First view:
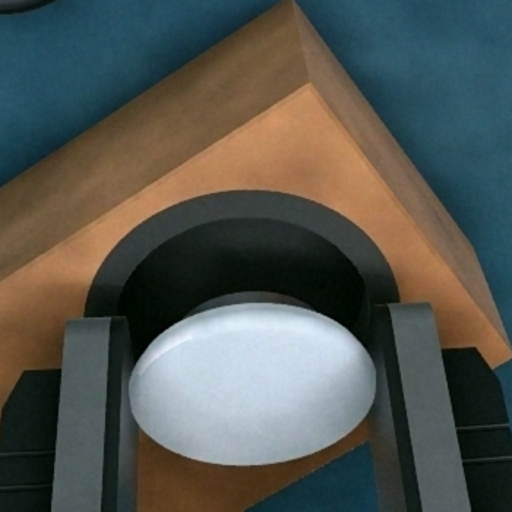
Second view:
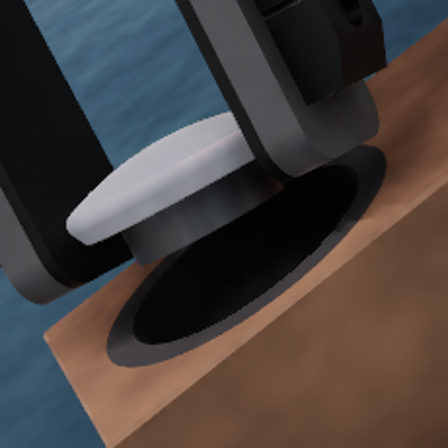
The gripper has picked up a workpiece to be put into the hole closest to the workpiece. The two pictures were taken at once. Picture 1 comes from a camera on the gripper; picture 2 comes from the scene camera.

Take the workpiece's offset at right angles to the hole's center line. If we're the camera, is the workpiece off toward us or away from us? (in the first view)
toward us

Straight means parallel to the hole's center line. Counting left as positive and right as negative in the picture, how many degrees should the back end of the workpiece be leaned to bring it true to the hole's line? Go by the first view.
-2°

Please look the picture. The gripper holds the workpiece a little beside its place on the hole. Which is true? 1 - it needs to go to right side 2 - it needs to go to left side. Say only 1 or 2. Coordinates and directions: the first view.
2

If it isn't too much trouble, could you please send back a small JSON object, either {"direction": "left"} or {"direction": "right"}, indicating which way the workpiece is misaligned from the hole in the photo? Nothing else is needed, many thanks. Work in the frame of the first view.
{"direction": "right"}

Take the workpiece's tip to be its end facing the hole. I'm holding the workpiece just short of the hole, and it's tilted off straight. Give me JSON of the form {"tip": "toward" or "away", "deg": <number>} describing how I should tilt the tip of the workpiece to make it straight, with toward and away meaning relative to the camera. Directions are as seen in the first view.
{"tip": "away", "deg": 15}

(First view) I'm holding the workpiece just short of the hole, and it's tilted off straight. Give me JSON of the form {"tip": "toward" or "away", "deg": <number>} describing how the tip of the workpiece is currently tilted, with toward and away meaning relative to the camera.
{"tip": "toward", "deg": 15}

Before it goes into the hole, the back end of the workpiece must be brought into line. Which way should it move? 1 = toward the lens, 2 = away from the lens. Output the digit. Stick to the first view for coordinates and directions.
1
